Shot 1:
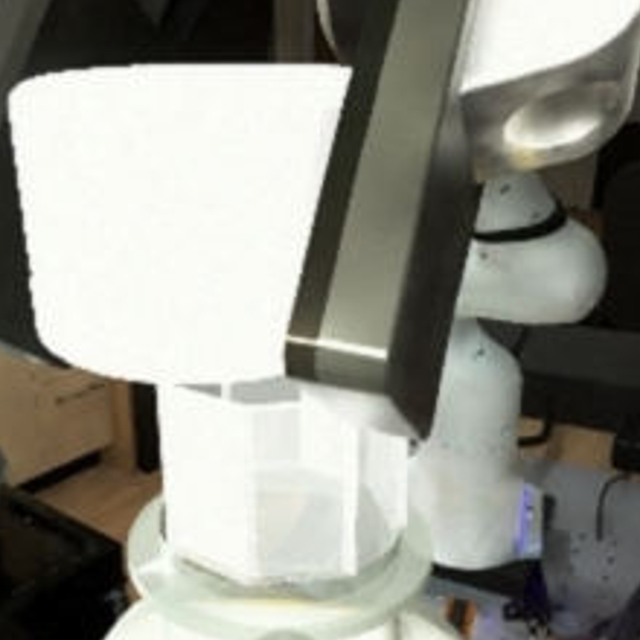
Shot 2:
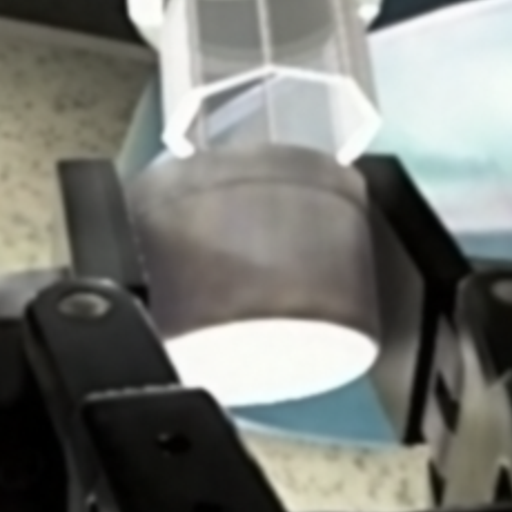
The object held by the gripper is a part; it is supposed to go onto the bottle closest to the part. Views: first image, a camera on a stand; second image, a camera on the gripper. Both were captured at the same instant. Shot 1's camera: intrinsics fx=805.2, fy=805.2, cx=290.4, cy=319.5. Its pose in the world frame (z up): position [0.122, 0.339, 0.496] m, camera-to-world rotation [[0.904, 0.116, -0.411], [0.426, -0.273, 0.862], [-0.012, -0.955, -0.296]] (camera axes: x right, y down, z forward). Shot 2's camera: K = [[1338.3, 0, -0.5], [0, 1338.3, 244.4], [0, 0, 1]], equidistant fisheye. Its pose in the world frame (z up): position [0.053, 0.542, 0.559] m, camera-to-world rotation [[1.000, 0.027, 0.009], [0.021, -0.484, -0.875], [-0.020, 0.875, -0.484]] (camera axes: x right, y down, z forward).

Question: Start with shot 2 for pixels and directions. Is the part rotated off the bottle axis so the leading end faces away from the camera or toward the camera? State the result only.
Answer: toward

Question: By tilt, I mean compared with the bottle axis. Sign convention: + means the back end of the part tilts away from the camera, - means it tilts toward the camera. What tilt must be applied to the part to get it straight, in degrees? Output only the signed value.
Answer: -6.8

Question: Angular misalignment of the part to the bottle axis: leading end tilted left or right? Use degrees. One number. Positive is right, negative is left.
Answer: -0.6

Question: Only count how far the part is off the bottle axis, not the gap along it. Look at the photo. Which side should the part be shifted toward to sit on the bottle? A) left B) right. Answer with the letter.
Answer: B

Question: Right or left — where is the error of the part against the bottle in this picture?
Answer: Left

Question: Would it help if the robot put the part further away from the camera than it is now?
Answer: No

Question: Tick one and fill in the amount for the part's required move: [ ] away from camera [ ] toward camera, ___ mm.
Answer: Toward camera, 5.4 mm
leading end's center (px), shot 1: (212, 315)
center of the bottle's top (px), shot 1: (278, 359)
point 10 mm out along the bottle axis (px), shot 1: (276, 263)
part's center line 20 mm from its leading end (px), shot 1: (196, 98)
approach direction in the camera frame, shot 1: [0.01, 0.96, 0.30]
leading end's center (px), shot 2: (238, 198)
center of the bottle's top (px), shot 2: (273, 130)
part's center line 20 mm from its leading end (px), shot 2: (252, 352)
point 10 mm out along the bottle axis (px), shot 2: (280, 200)
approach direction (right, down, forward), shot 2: [0.02, -0.87, 0.48]
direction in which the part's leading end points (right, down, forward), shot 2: [-0.02, -0.92, 0.38]
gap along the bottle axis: 6.1 mm
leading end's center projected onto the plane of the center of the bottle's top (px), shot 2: (235, 157)
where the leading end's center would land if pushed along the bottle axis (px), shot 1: (214, 374)
